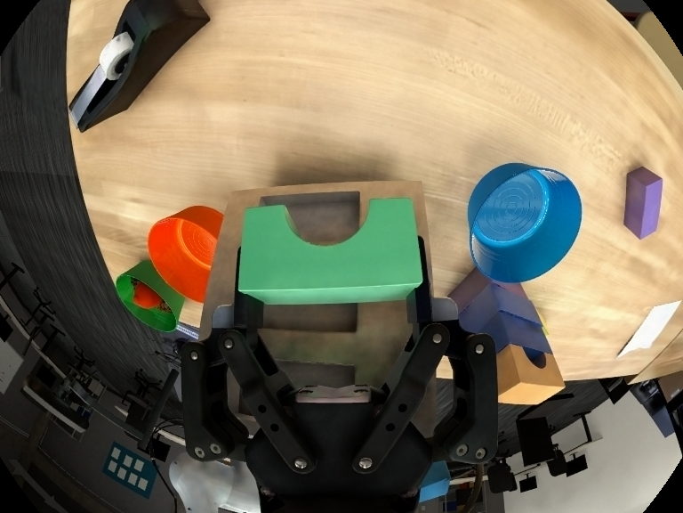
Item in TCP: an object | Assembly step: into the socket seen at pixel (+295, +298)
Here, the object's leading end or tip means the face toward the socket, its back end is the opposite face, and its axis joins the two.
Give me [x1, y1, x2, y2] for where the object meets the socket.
[210, 100, 540, 430]
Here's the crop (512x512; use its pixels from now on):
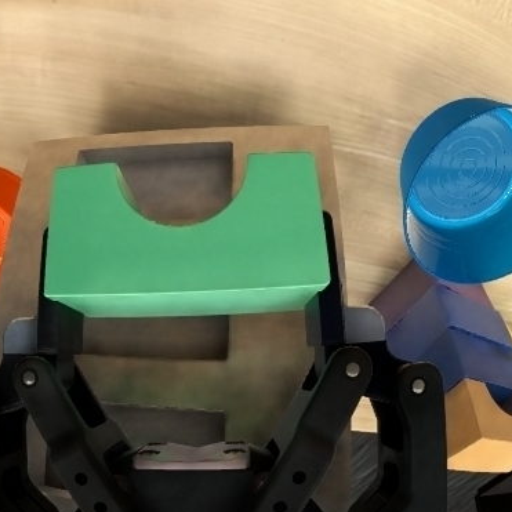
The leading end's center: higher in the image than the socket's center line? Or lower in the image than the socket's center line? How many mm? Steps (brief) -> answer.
Leading end at [193, 260], socket at [132, 307]
Gap along the axis ≈ 22.3 mm
Pushed straight in, it lands at [202, 281]
Its miss has a component of 23.8 px up in the image
Scale that way ≈ 2.43 px/mm
Offset = 23.8 / 2.43 = 9.8 mm
=> Higher, 9.8 mm
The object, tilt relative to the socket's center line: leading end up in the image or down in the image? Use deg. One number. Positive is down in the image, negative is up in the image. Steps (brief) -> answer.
Leading end at [193, 260]
30 mm back along its center line: [182, 230]
If it were straight, that would be at [177, 221]
The difference has a component of 9.7 px down in the image
At about 3.22 px/mm, that's 9.7 / 3.22 = 3.0 mm
Its back end leans asin(3.0 / 30) = 6° that way, so its leading end points up in the image
=> -6
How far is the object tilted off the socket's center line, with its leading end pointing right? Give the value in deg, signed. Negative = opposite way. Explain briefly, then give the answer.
Leading end at [193, 260]
30 mm back along its center line: [182, 230]
If it were straight, that would be at [177, 221]
The difference has a component of 5.4 px right
At about 3.54 px/mm, that's 5.4 / 3.54 = 1.5 mm
Its back end leans asin(1.5 / 30) = 3° that way, so its leading end points left
=> -3
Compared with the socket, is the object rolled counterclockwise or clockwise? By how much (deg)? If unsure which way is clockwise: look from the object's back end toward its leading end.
Counterclockwise, 4°
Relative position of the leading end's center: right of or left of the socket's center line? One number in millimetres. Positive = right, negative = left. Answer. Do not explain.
27.7
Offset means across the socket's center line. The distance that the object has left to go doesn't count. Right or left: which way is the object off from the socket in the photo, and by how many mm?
Right, 27.7 mm
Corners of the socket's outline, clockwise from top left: [55, 259], [230, 259], [227, 361], [40, 350]
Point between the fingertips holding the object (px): [186, 203]
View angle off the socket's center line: 23°
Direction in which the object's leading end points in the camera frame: [0.08, 0.31, 0.95]
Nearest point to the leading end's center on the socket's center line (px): [114, 290]
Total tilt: 6°
